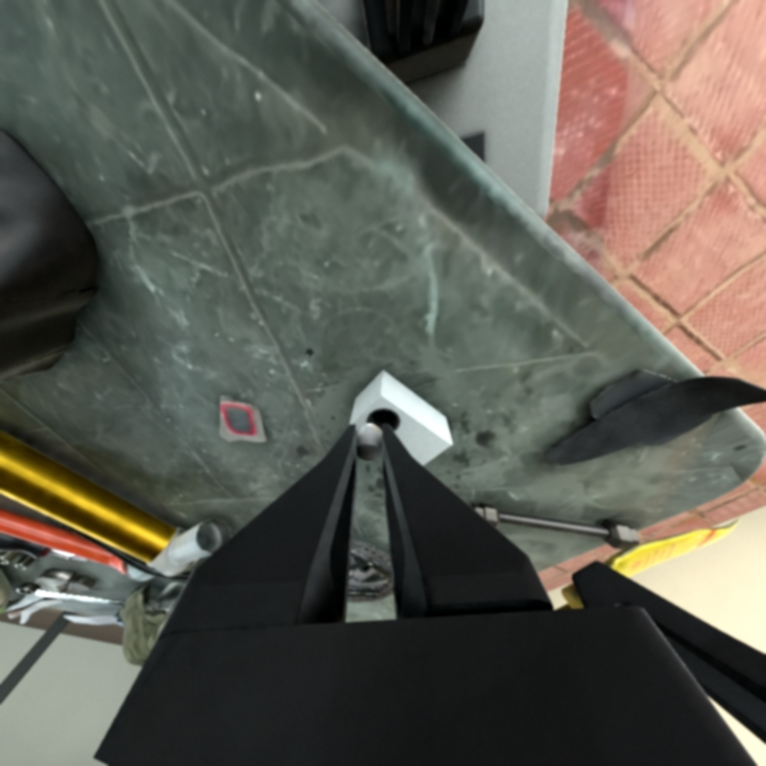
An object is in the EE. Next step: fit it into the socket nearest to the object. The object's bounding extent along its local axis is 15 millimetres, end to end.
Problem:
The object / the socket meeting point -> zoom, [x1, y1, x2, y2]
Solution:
[290, 350, 400, 460]
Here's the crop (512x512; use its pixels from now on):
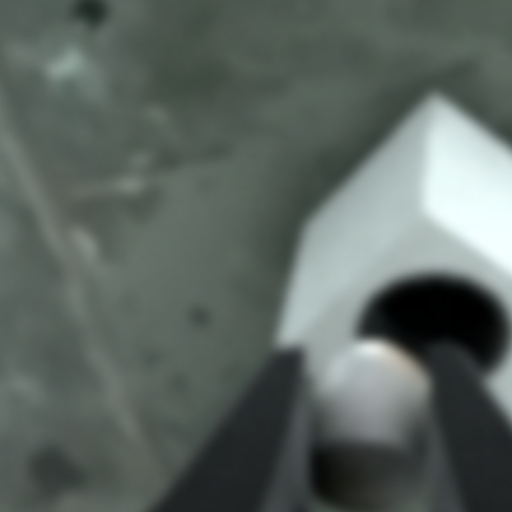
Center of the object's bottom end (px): (372, 369)
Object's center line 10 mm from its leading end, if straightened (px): (363, 438)
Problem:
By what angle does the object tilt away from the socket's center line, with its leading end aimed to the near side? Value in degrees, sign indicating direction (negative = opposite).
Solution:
1
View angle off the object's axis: 43°
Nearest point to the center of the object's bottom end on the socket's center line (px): (427, 432)
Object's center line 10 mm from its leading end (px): (364, 440)
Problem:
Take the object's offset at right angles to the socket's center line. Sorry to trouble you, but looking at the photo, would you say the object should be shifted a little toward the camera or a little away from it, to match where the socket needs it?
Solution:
away
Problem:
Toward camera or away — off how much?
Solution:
8.3 mm toward the camera.
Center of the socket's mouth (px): (434, 334)
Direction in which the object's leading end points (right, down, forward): [0.04, -0.54, 0.84]
